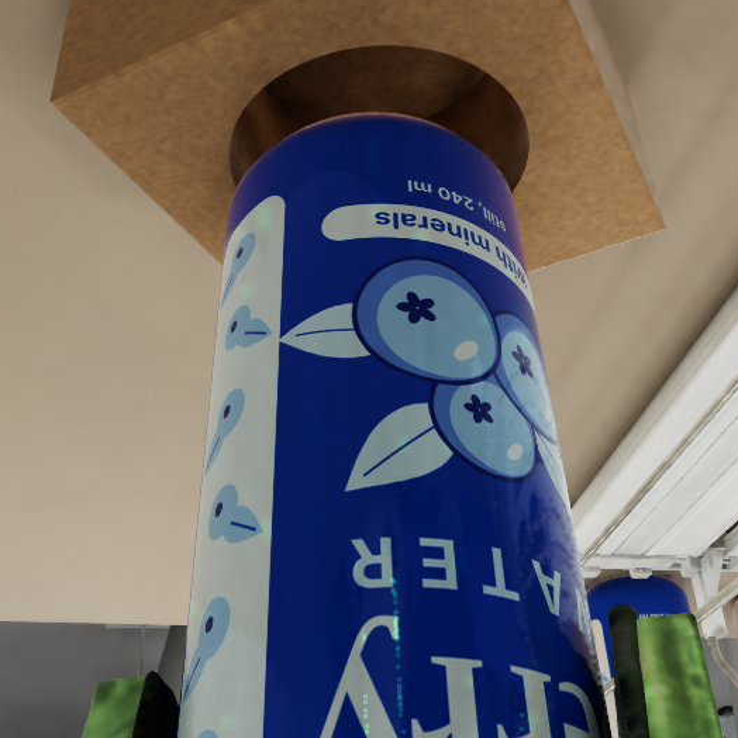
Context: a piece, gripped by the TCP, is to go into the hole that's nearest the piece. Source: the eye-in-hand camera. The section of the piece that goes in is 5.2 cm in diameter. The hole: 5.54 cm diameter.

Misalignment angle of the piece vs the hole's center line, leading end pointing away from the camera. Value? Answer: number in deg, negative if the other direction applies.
6
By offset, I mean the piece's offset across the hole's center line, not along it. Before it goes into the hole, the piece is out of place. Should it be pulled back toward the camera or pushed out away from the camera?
Pulled back
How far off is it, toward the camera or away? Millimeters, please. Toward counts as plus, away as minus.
-4.0 mm
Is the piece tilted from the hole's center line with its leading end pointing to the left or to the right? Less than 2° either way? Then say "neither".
neither
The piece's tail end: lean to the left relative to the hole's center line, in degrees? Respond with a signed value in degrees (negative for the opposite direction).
1
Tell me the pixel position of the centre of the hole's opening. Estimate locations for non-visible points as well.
(379, 161)
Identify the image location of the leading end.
(370, 211)
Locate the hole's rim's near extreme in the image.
(372, 45)
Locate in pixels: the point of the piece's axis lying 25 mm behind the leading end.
(374, 313)
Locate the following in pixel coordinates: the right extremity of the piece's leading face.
(499, 203)
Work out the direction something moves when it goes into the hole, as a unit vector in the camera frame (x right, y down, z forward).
[-0.03, -0.81, 0.59]
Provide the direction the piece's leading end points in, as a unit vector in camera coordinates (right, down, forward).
[-0.01, -0.74, 0.67]
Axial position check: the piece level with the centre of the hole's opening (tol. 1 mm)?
No
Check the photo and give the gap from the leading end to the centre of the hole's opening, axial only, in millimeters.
8.4
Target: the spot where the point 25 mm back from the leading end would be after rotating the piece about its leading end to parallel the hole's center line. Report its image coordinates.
(377, 323)
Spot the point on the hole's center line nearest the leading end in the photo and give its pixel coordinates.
(381, 196)
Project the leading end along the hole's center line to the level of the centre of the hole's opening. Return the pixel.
(368, 177)
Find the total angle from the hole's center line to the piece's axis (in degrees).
7
